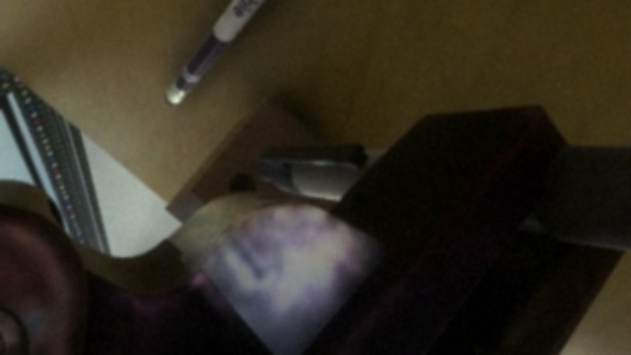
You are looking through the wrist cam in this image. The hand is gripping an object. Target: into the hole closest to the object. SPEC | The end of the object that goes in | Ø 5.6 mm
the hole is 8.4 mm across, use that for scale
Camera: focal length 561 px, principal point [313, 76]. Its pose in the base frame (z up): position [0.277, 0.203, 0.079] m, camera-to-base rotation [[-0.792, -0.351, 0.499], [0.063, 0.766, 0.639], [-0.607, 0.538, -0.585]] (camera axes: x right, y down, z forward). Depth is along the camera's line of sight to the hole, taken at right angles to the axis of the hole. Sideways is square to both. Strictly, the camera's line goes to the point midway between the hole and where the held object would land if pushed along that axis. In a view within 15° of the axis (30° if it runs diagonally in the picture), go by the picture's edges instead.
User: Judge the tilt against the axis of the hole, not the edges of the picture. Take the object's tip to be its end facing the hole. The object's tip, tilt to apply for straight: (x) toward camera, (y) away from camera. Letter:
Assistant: x

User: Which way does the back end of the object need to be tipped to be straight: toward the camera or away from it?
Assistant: The back end needs to be tipped away from the camera.

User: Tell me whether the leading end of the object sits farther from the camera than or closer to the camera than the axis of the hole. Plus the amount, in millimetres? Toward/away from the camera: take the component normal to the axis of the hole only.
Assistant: closer, 6.8 mm

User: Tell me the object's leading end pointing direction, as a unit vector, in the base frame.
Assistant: [0.76, 0.62, -0.17]

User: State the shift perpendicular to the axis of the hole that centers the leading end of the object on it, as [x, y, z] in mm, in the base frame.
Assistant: [-1.8, 1.5, -6.4]

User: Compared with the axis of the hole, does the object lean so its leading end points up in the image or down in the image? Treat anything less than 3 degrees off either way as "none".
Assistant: up

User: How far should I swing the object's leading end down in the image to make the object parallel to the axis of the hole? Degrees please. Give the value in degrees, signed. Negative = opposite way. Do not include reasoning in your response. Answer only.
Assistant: 13

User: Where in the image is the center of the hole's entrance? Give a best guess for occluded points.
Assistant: [242, 187]

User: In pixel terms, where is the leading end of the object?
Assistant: [267, 169]

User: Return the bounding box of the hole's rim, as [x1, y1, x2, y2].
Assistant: [229, 173, 255, 201]

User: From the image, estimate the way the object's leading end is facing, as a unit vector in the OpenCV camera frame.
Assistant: [-0.46, 0.12, 0.88]

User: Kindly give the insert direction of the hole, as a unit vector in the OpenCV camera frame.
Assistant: [-0.46, 0.36, 0.81]

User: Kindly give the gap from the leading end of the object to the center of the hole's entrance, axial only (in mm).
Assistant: 33.7 mm

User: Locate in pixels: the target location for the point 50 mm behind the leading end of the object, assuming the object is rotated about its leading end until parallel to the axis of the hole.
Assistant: [381, 103]

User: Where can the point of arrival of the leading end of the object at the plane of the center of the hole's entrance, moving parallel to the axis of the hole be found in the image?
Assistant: [222, 195]
